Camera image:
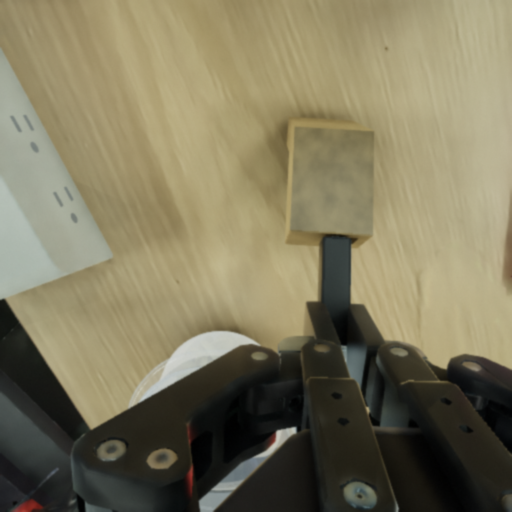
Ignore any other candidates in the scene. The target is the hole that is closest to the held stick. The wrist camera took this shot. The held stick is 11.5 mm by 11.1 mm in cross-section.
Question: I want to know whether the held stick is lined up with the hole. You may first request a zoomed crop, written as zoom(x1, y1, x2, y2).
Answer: zoom(250, 190, 410, 350)
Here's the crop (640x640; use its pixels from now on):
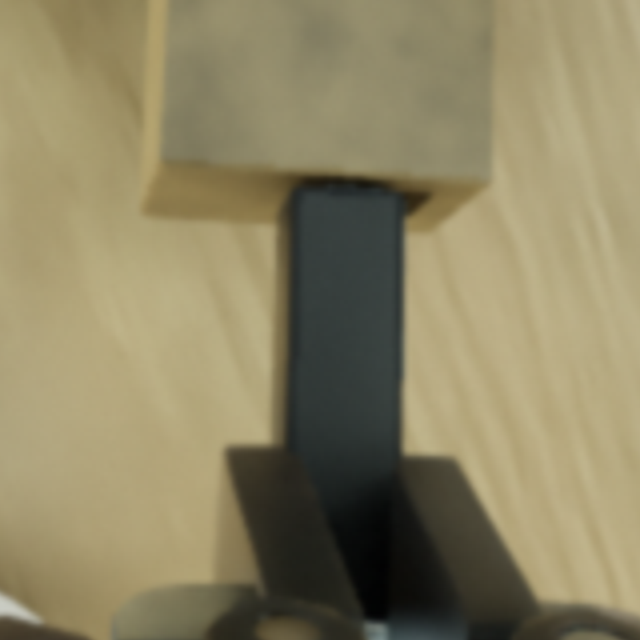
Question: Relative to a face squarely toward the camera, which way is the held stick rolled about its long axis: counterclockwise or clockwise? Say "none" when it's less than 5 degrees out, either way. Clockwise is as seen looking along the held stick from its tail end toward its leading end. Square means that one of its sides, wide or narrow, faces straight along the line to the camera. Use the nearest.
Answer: Clockwise
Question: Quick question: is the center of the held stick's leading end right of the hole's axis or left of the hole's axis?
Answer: Left
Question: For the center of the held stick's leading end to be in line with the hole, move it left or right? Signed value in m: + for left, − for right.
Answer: -0.0017
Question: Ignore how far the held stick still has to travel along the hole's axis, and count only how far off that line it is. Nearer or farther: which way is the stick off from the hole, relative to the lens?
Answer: Nearer
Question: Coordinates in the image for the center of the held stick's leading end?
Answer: [339, 196]
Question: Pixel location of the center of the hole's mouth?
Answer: [356, 202]
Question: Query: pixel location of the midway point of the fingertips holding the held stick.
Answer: [330, 542]
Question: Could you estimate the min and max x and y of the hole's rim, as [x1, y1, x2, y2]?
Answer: [281, 185, 436, 219]
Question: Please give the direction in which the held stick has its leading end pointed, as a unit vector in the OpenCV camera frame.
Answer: [0.05, -0.98, 0.18]
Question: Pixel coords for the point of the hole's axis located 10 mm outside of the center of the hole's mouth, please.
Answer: [354, 296]
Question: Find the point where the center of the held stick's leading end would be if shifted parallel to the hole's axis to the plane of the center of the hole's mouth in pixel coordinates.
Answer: [340, 186]
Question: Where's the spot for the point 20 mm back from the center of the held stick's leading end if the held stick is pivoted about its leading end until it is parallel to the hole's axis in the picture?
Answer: [334, 395]
